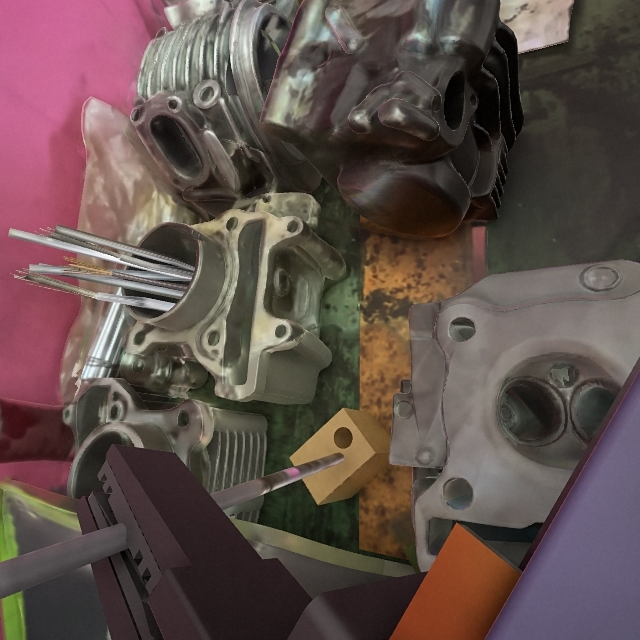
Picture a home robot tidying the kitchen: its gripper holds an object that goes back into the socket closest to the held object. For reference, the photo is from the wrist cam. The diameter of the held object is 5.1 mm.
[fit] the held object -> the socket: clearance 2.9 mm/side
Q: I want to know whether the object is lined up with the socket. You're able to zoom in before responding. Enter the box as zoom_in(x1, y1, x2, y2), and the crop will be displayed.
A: zoom_in(300, 410, 400, 510)
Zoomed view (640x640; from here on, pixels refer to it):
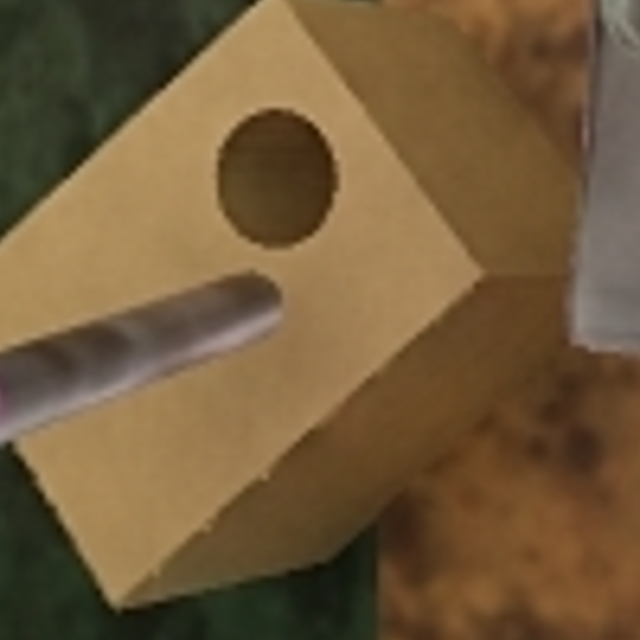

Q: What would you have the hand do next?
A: Tilt the object's rear end 5 degrees up in the image and 8 degrees farther from the camera, pivoting on its leading end. Move the object 10 mm up in the image and 4 mm farther from the camera. Then slide it straight in.

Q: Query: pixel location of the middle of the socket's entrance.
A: (275, 178)

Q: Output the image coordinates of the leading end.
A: (256, 304)

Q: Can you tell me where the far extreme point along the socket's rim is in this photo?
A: (214, 178)

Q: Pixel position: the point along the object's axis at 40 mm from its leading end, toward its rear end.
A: (67, 372)

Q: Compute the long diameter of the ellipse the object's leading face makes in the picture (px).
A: 70 px

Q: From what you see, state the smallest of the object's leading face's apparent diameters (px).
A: 63 px

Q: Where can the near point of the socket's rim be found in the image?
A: (337, 178)

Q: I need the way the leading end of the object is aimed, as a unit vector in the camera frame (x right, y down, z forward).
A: [0.34, 0.19, 0.92]

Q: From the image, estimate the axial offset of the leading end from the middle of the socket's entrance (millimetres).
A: 13 mm

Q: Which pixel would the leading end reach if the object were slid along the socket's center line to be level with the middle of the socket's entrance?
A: (326, 301)
